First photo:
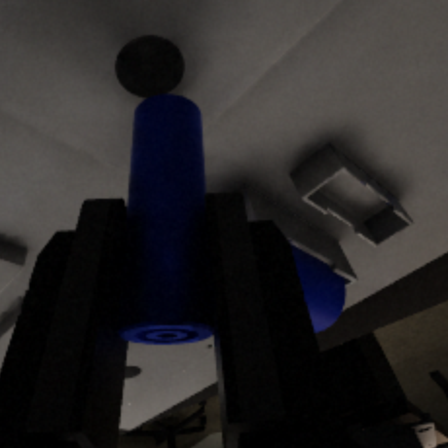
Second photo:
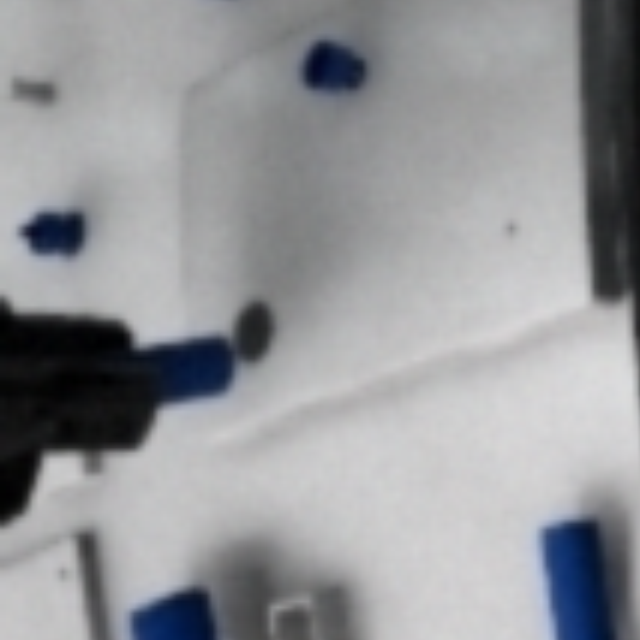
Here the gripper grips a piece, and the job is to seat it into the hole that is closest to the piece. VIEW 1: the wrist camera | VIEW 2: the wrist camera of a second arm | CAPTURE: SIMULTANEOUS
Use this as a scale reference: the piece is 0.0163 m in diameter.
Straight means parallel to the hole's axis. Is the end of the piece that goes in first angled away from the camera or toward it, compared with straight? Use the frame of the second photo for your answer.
toward
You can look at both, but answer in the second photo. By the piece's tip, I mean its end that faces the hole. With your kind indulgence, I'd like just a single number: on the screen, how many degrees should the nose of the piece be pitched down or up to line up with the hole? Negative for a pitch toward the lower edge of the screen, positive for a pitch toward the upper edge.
-8°
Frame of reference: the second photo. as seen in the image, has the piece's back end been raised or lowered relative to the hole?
it's been lowered.
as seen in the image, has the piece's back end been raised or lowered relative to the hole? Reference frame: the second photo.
it's been lowered.
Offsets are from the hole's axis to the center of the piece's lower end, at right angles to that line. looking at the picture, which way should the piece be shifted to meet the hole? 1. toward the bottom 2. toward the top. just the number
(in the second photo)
2
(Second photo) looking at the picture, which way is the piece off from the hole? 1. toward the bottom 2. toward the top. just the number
1
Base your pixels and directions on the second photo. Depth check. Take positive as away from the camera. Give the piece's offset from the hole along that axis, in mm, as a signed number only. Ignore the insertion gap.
+2
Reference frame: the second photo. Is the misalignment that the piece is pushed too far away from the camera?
Yes
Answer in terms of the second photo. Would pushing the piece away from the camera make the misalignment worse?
Yes
